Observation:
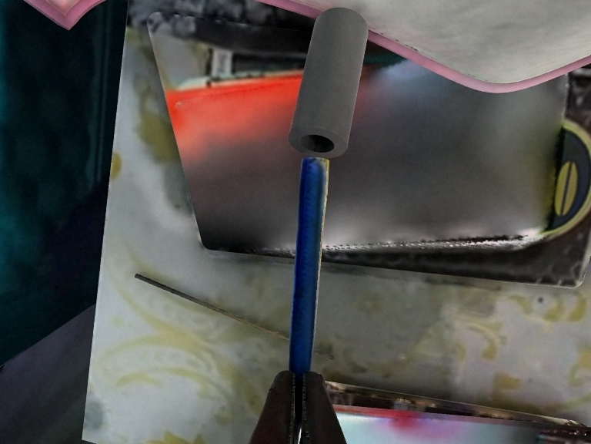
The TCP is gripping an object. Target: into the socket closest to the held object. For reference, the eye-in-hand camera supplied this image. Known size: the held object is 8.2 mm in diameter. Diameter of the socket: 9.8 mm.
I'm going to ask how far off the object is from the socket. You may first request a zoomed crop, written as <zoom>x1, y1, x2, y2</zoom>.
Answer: <zoom>230, 120, 380, 270</zoom>
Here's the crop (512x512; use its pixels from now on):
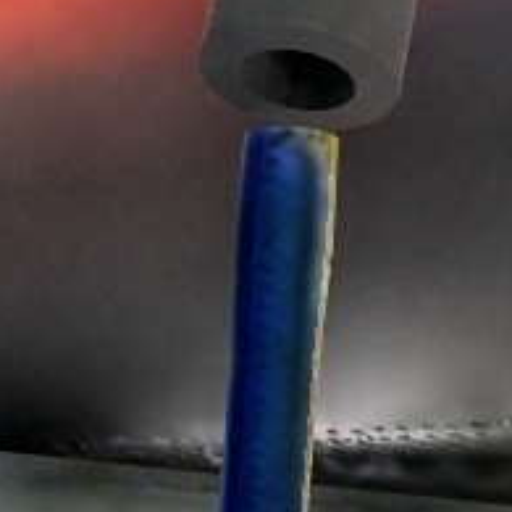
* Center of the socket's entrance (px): x=297, y=81
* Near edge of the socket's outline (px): x=303, y=51
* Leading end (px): x=291, y=137
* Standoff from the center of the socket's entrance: 4.1 mm
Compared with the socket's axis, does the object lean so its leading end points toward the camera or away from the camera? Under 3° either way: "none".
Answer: Toward
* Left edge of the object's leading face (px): x=243, y=133
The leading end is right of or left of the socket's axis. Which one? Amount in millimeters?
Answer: 0.5 mm right
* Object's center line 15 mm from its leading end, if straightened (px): x=256, y=304
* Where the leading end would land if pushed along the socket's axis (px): x=300, y=93
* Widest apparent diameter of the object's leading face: 95 px
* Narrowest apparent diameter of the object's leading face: 21 px
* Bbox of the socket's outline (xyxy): [239, 48, 356, 110]
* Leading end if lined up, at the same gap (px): x=288, y=125
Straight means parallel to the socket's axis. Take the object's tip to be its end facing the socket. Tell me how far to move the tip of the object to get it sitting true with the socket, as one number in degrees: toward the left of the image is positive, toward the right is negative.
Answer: -7°
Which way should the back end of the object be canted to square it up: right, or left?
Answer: It should be canted left.
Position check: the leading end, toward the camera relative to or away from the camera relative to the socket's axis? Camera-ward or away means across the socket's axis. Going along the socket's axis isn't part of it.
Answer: Away
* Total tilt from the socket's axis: 15°
